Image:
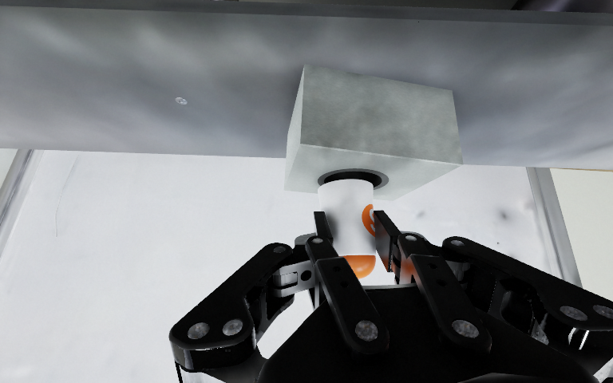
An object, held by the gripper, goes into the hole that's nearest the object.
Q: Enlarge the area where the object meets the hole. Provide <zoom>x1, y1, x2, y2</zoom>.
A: <zoom>270, 160, 410, 300</zoom>
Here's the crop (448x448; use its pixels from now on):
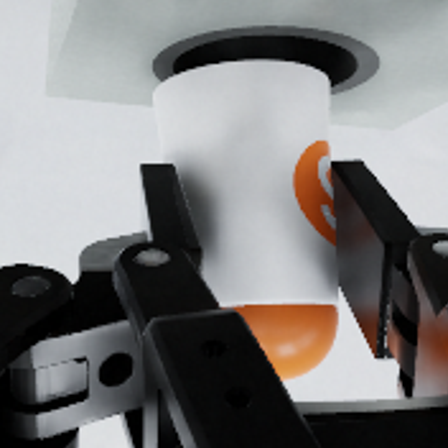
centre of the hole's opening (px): [263, 69]
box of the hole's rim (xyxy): [172, 34, 358, 97]
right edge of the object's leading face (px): [329, 84]
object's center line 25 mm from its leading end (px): [250, 210]
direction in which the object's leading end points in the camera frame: [-0.03, -0.95, 0.32]
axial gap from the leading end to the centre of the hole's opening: 3.8 mm
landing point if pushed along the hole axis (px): [239, 74]
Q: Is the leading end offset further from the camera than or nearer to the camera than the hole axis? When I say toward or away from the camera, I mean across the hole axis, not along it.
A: further
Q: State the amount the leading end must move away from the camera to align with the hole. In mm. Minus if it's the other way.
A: -3.1
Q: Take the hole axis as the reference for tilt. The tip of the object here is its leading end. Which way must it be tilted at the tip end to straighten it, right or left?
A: right
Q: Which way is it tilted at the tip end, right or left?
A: left
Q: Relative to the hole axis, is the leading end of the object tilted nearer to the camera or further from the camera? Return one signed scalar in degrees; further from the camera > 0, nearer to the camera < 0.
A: 1
